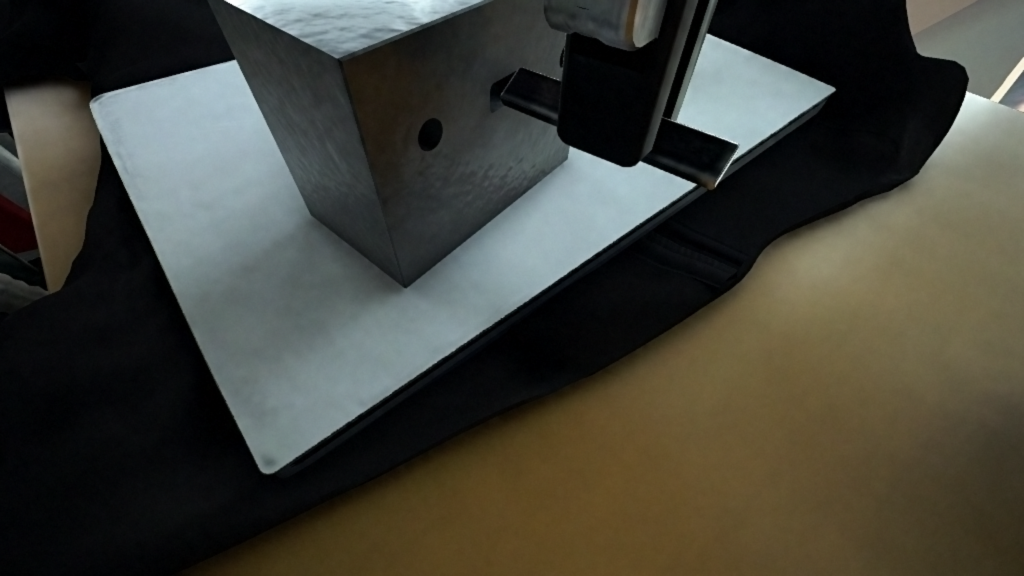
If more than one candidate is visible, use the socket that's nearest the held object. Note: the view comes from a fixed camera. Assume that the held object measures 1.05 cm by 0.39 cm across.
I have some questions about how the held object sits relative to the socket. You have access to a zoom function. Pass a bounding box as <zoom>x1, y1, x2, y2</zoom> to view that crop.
<zoom>460, 30, 570, 140</zoom>
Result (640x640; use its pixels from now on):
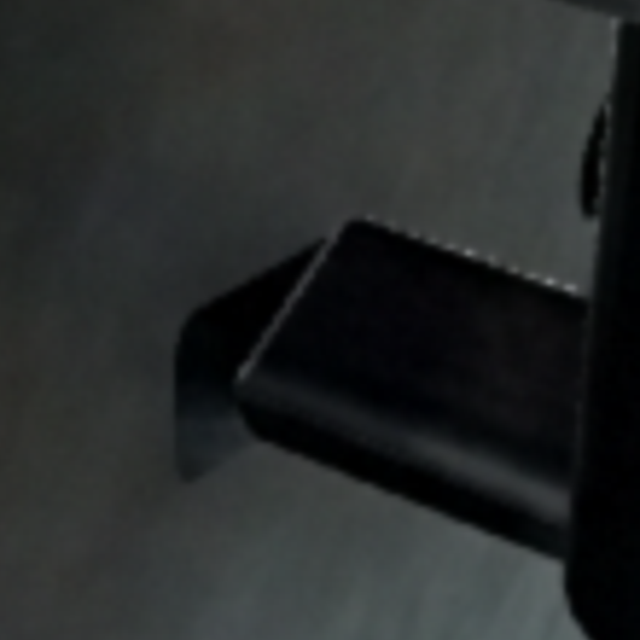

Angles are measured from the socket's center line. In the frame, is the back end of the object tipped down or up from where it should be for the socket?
up

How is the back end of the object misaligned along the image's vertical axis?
Tilted up
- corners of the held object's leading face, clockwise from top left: [345, 198], [369, 260], [247, 443], [219, 387]

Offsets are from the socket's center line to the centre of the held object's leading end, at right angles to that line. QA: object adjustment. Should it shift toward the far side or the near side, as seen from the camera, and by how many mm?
Far side, 2.2 mm

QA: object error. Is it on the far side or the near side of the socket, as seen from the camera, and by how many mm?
Near side, 2.2 mm
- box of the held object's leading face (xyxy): [219, 198, 369, 443]

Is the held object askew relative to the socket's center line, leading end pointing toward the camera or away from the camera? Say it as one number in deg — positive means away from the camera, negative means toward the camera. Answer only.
1

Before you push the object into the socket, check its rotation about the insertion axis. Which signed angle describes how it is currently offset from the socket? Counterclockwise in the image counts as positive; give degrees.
+29°

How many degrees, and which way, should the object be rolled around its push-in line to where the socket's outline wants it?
29° clockwise.
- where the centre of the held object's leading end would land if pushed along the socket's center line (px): [263, 308]

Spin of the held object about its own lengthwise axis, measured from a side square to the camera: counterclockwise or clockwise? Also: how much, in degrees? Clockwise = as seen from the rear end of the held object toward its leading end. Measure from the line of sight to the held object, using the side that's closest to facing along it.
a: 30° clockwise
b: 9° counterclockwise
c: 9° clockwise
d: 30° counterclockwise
a
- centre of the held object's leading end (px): [295, 322]
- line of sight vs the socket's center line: 56°
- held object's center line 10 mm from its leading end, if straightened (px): [469, 399]
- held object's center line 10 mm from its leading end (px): [471, 390]
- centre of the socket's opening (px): [276, 350]
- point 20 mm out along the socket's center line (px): [624, 507]
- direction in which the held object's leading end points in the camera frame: [-0.78, -0.49, 0.39]

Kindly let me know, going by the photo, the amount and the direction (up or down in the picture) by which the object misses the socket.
Up, 1.4 mm
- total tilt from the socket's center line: 2°
